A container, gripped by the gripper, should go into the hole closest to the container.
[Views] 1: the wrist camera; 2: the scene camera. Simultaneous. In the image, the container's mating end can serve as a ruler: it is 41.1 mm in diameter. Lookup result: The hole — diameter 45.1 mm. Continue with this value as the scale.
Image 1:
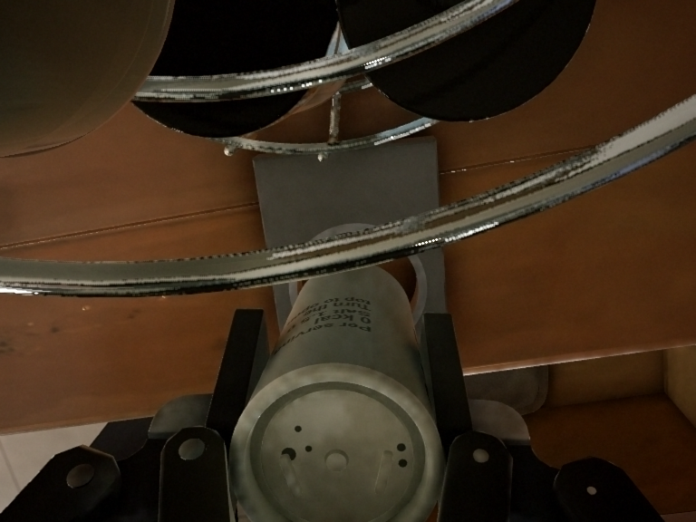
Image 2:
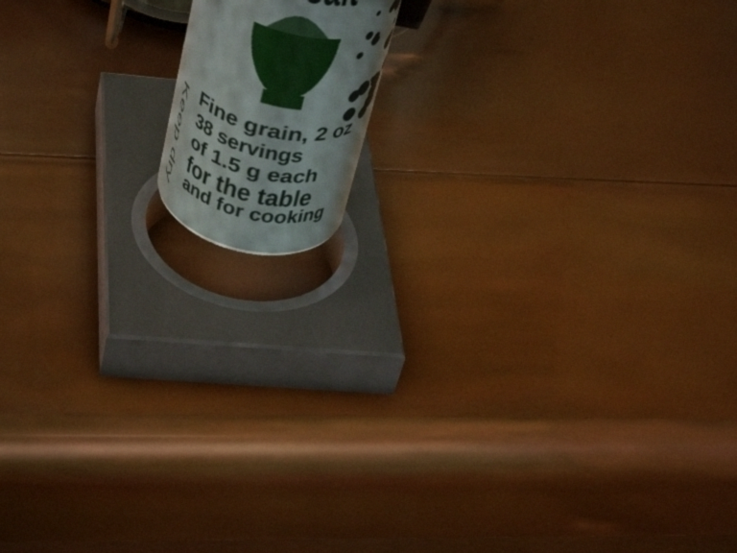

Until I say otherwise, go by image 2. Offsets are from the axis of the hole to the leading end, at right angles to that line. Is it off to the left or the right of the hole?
left
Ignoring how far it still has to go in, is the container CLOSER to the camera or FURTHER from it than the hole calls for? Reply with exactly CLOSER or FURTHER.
CLOSER
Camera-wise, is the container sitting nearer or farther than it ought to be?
nearer
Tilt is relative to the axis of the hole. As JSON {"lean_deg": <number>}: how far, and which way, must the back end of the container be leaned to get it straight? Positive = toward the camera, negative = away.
{"lean_deg": 6}
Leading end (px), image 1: (352, 316)
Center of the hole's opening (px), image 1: (357, 290)
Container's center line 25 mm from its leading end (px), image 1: (350, 341)
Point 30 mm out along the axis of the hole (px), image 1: (353, 322)
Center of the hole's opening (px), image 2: (245, 229)
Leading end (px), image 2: (250, 199)
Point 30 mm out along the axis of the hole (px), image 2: (269, 128)
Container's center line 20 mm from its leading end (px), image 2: (268, 124)
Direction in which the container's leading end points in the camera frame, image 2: [-0.23, 0.77, 0.60]
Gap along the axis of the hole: 13.5 mm
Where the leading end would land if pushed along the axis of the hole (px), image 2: (239, 243)
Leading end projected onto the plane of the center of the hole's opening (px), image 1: (354, 302)
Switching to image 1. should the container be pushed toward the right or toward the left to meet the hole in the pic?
toward the right
